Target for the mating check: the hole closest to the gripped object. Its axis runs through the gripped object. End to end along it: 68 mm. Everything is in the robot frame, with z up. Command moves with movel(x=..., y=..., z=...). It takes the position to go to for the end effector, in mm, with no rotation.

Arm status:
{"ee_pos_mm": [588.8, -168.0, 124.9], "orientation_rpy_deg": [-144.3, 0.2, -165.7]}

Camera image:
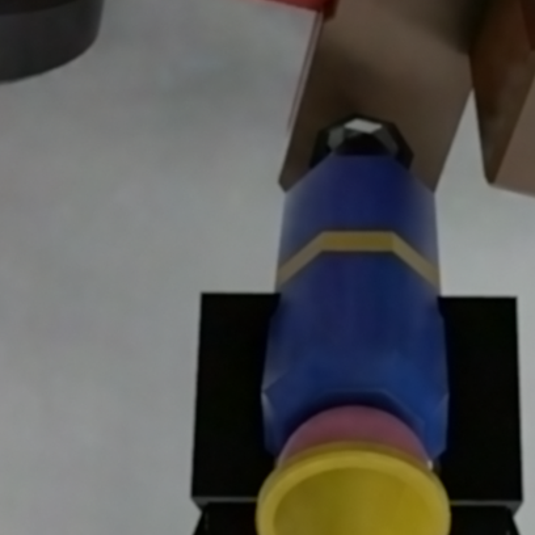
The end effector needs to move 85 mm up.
movel(x=588.8, y=-168.0, z=209.9)

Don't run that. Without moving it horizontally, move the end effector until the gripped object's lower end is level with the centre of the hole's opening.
movel(x=588.8, y=-168.0, z=122.5)

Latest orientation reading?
[-144.3, 0.2, -165.7]
